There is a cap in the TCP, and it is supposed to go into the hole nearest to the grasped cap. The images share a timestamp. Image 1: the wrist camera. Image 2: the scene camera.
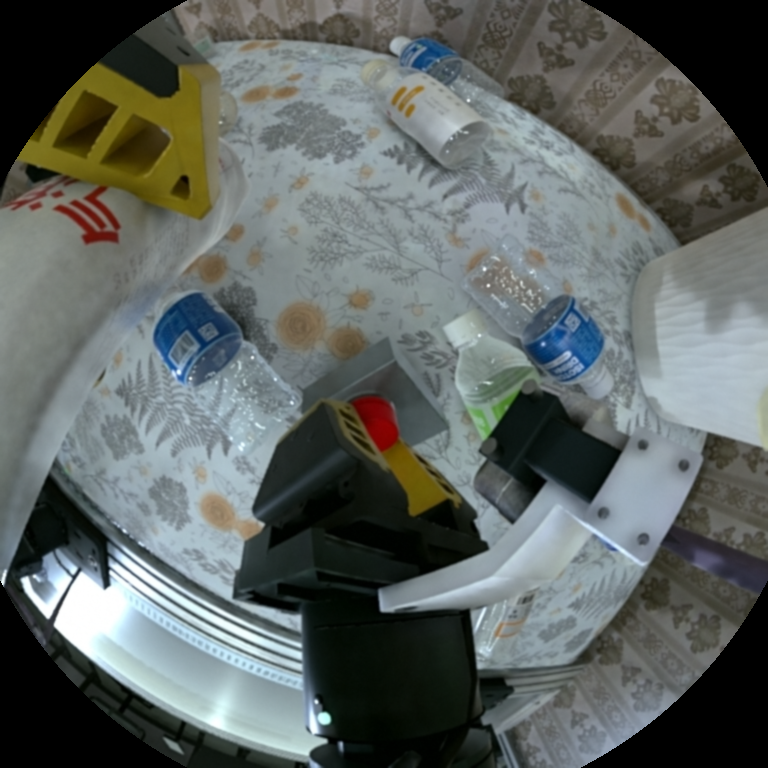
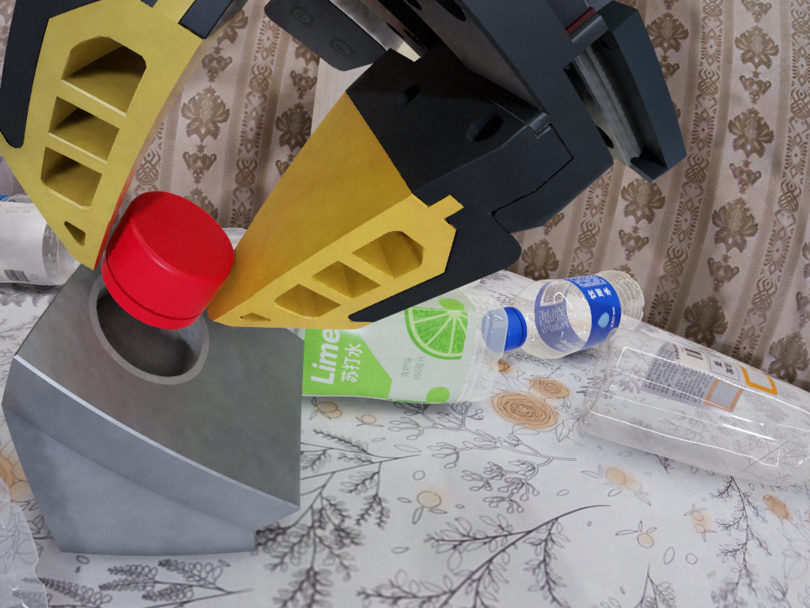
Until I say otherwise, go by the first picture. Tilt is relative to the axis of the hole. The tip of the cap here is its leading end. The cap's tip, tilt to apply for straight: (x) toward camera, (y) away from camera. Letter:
x
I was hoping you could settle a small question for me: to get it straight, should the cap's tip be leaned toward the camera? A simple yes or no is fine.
Yes
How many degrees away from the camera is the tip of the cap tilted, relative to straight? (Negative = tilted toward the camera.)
4°
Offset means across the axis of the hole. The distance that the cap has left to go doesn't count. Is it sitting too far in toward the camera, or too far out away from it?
Too far in toward the camera
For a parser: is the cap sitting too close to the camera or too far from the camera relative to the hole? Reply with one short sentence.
It is too close to the camera.
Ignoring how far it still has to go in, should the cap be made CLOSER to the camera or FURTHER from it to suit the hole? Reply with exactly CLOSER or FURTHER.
FURTHER
